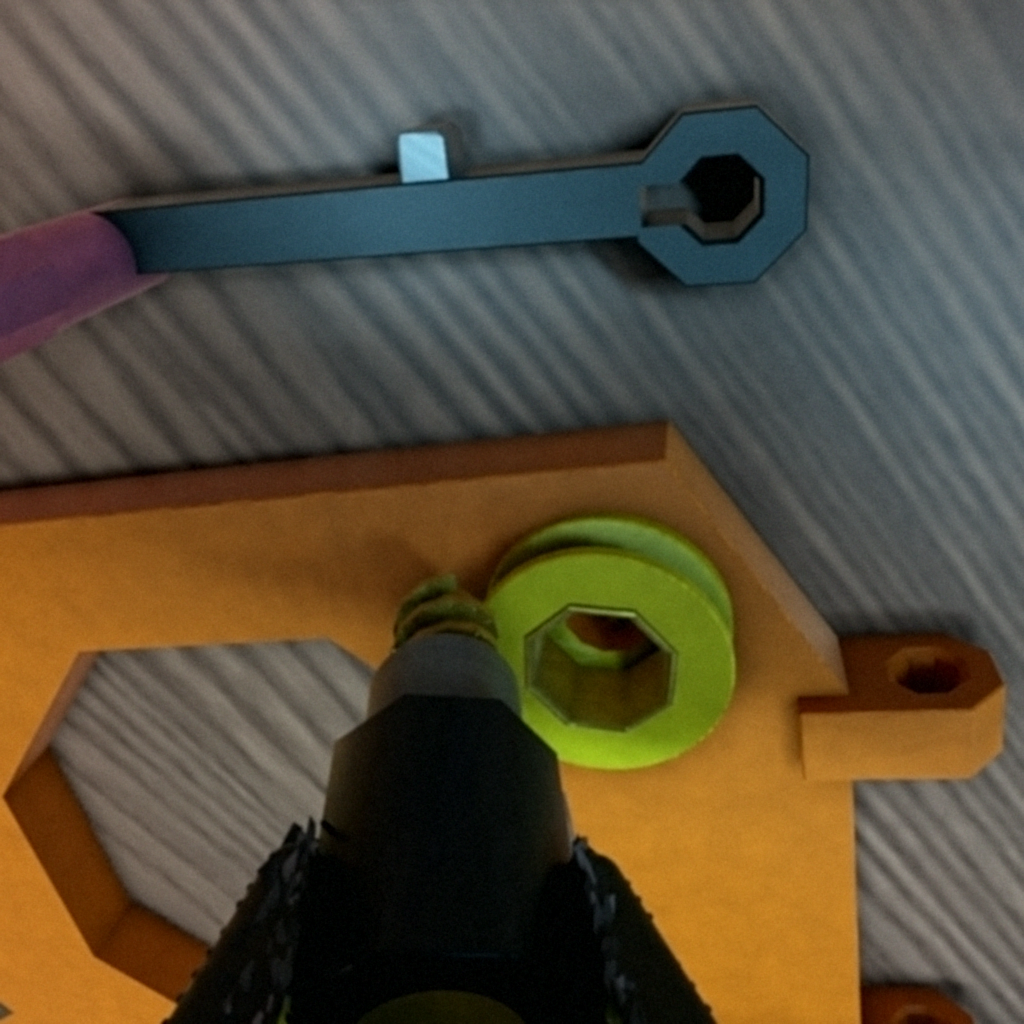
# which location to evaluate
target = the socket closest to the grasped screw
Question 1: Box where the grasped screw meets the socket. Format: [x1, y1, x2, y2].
[120, 340, 740, 960]
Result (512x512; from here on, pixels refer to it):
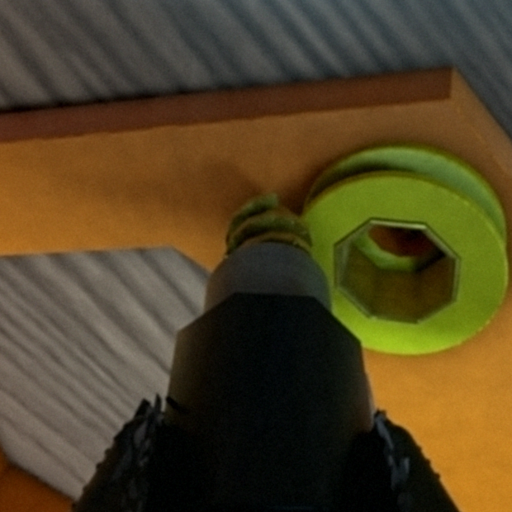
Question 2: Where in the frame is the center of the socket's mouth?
(395, 274)
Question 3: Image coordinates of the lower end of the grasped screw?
(269, 224)
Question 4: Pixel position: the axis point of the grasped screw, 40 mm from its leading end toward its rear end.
(265, 452)
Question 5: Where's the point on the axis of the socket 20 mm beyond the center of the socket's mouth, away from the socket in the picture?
(379, 367)
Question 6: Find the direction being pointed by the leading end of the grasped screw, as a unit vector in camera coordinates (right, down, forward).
[-0.05, -0.47, 0.88]
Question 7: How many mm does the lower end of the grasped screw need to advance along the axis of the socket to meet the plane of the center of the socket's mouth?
5.1 mm
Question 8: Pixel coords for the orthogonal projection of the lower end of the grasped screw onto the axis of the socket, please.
(391, 294)
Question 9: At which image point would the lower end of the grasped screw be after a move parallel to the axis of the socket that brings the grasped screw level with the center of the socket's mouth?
(277, 206)
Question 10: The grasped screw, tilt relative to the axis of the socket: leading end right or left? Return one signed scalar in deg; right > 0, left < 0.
-13
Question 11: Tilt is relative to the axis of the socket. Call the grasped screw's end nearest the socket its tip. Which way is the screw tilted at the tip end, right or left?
Left
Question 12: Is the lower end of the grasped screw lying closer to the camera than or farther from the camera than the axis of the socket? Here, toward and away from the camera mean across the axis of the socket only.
Closer
